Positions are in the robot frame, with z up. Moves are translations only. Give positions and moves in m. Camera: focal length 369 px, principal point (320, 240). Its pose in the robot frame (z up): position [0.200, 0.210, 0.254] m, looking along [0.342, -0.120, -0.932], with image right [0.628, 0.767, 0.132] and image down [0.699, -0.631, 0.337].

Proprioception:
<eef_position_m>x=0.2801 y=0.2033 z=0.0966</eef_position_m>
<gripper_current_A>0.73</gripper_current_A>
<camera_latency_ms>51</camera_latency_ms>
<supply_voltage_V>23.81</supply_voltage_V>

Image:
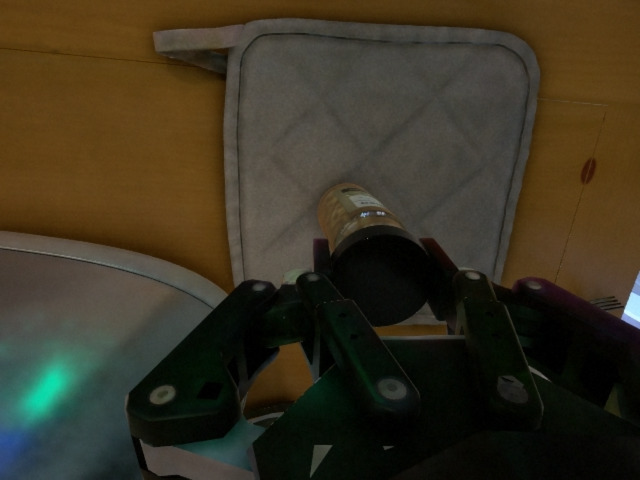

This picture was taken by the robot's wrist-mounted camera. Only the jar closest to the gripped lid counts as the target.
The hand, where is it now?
x=0.2801 y=0.2033 z=0.0966

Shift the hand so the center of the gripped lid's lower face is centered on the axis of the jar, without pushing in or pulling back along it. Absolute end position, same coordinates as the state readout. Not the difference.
x=0.2846 y=0.2070 z=0.0966

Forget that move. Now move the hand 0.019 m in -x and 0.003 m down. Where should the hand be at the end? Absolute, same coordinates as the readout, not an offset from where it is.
x=0.2611 y=0.2033 z=0.0936
